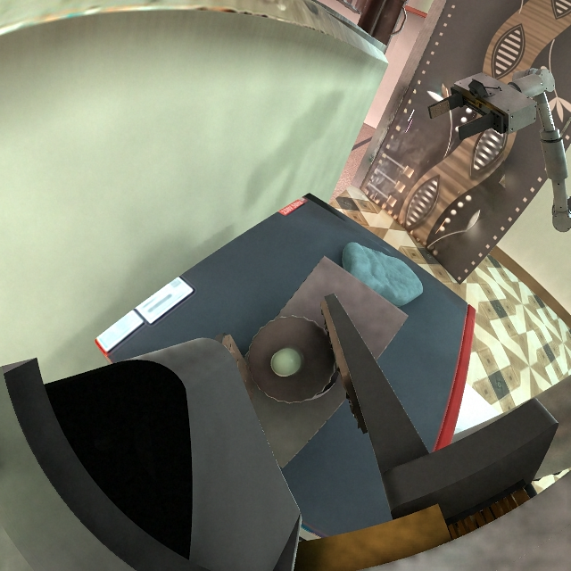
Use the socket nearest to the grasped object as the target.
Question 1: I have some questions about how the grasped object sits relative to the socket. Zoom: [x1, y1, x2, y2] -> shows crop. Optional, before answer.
[230, 280, 380, 430]
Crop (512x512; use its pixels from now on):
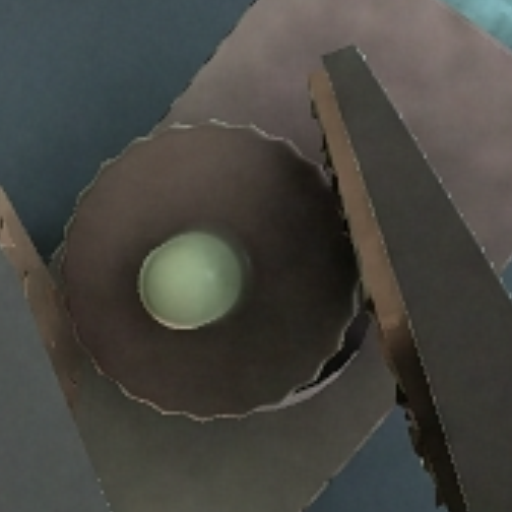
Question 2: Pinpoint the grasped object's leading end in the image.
(216, 267)
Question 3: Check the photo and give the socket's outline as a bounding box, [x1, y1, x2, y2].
[123, 159, 376, 412]
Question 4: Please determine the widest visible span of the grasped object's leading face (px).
289
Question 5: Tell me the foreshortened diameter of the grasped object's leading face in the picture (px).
284
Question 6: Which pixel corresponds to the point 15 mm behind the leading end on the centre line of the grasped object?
(195, 278)
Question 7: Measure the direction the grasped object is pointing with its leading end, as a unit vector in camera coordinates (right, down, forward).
[0.18, 0.17, 0.97]
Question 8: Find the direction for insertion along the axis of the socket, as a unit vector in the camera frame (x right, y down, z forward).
[0.22, 0.24, 0.94]
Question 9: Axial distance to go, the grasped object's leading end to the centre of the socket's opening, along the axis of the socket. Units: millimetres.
Can't tell exactly when looking along the axis: roughly 12 to 27 mm. A side view would settle it.
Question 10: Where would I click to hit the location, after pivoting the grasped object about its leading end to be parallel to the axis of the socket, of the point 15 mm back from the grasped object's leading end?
(189, 267)
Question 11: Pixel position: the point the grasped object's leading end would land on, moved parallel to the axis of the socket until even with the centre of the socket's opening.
(244, 266)
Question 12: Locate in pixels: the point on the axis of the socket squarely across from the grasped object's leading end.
(219, 289)
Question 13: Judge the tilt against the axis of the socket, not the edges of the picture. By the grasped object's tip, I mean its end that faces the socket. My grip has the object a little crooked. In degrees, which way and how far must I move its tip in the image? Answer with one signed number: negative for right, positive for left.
-2°
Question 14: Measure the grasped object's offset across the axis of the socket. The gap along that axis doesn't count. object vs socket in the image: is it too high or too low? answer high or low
high
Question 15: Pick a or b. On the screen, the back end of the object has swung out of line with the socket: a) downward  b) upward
a
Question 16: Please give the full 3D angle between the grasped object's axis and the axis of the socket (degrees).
5
